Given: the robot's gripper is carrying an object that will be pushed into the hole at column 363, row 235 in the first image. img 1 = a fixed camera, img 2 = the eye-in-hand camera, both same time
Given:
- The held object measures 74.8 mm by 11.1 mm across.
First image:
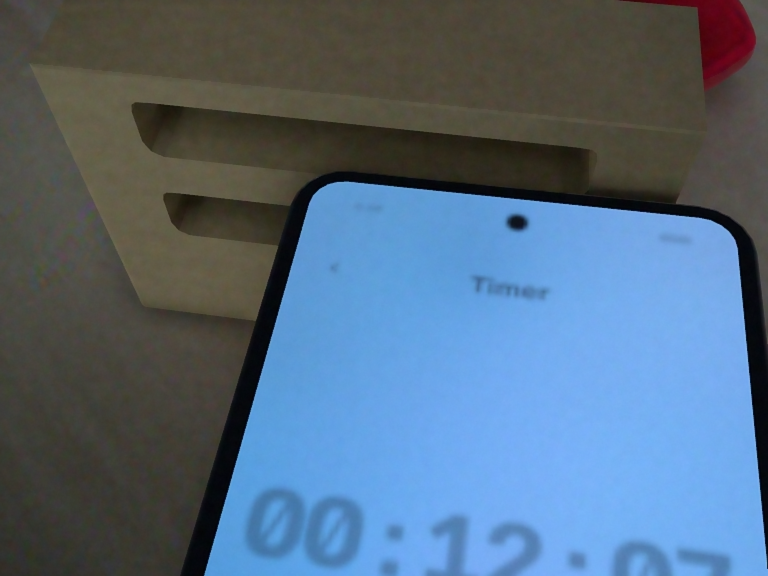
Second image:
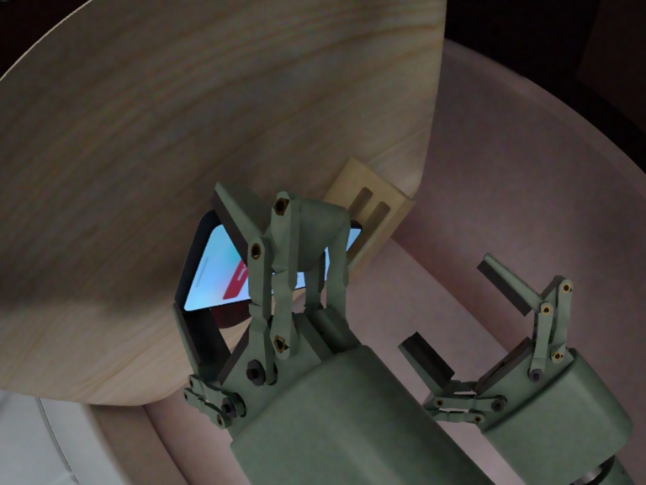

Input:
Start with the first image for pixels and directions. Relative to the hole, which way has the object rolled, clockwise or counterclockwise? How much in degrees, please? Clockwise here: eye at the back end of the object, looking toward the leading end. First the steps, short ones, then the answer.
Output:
Across its leading end, its midline runs from (326, 184) to (720, 224)
Matched to the hole, that would run from (326, 180) to (718, 228)
So it's rolled about 1° counterclockwise
=> counterclockwise, 1°

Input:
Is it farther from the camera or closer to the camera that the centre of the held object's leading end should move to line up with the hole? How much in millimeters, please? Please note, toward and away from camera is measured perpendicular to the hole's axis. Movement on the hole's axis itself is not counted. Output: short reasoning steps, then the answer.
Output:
The first image: leading end at (517, 203), hole at (363, 235)
The second image: leading end at (341, 252), hole at (346, 221)
Let g be the gap along the axis, d the offset away from the first image's camera, and s the offset to the right in the first image
s ≈ 26.5 mm
In the first image it looks -10.6 mm out along the axis: 0.81 g + 0.59 d - 0.06 s = -10.6
In the second image it looks 31.6 mm across the axis (down is positive): -0.6 d + 0.8 s = 31.6
Solving: g = 1.5 mm, d = -17.3 mm
=> farther, 17.3 mm

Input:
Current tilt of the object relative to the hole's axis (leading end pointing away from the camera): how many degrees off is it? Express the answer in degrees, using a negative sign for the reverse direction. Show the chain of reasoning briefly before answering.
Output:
If it were straight, the object would be seen about 50° from end-on
It's seen about 49° from end-on
Its back end leans 50 - 49 = 1° closer to the camera, so its leading end points farther from the camera
=> 1

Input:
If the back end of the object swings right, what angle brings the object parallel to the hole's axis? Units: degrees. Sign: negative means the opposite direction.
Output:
1
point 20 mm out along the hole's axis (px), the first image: (345, 325)
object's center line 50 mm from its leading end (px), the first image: (491, 480)
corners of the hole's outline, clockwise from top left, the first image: (160, 191), (574, 238), (561, 279), (175, 233)
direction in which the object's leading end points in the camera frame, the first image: [0.16, -0.81, 0.56]
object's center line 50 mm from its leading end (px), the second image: (310, 256)
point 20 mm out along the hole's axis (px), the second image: (335, 220)
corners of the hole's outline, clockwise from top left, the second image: (364, 185), (373, 193), (330, 254), (322, 246)
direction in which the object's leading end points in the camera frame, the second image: [0.57, -0.02, 0.82]
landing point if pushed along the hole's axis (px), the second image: (342, 252)
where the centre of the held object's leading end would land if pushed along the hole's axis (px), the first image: (518, 197)

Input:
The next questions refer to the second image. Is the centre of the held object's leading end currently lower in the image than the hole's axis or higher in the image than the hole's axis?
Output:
lower

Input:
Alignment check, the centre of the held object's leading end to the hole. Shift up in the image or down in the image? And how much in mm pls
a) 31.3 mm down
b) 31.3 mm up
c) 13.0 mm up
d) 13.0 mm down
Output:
b
